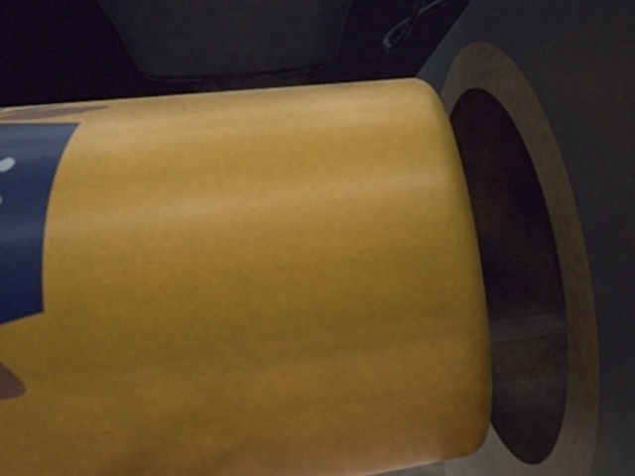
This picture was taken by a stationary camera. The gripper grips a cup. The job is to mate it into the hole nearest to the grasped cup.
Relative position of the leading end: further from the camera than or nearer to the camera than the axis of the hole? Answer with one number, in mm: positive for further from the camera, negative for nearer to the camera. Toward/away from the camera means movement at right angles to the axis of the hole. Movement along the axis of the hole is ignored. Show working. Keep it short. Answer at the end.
Leading end at (450, 260), hole at (483, 271)
Gap along the axis ≈ 7.5 mm
Pushed straight in, it lands at (495, 254)
Its miss has a component of 14.5 px nearer to the camera
Scale that way ≈ 1.7 px/mm
Offset = 14.5 / 1.7 = 8.5 mm
=> -8.5
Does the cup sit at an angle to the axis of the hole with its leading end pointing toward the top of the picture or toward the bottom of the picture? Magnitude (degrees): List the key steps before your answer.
Leading end at (450, 260)
50 mm back along its center line: (163, 297)
If it were straight, that would be at (153, 297)
The difference has a component of 0.5 px toward the bottom of the picture
At about 5.81 px/mm, that's 0.5 / 5.81 = 0.1 mm
Its rear end leans asin(0.1 / 50) = 0° that way
=> 0°
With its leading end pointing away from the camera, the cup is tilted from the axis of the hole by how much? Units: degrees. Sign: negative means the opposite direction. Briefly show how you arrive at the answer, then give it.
Leading end at (450, 260)
50 mm back along its center line: (163, 297)
If it were straight, that would be at (153, 297)
The difference has a component of 9.2 px further from the camera
At about 2.04 px/mm, that's 9.2 / 2.04 = 4.5 mm
Its rear end leans asin(4.5 / 50) = 5° that way, so its leading end points nearer to the camera
=> -5
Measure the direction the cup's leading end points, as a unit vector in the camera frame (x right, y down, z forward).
[0.98, -0.14, -0.12]
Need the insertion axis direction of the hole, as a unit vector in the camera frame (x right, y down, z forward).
[0.99, -0.13, -0.03]
